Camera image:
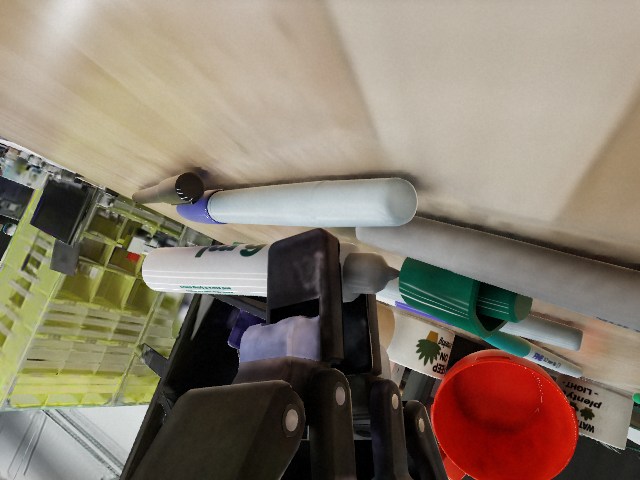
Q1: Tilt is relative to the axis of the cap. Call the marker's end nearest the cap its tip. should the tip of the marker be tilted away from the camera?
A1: no
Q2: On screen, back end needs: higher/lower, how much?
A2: Higher, 10.8°
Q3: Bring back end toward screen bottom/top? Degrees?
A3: Toward screen top, 10.8°
